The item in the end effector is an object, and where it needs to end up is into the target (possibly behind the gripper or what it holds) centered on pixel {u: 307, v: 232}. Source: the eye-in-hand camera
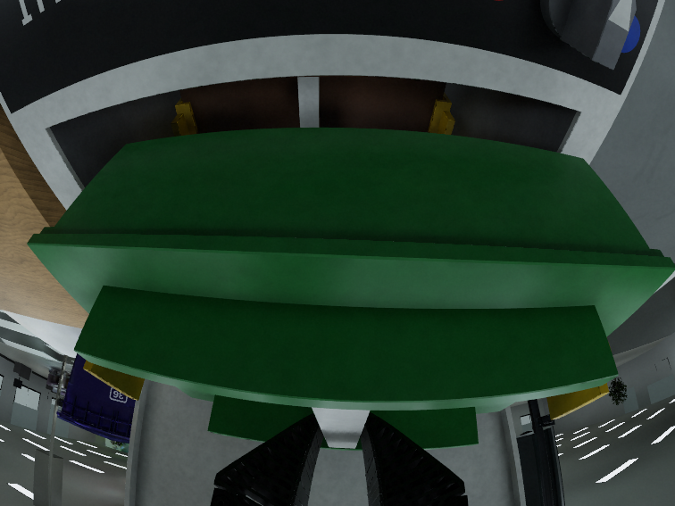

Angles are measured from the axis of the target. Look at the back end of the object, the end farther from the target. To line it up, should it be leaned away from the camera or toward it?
Away
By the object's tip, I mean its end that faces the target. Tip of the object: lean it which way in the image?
Left
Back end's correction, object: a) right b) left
a
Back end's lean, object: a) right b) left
b
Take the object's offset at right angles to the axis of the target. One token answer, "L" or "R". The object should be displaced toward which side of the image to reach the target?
L
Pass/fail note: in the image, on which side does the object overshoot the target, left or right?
Right
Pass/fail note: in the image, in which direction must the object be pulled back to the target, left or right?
Left
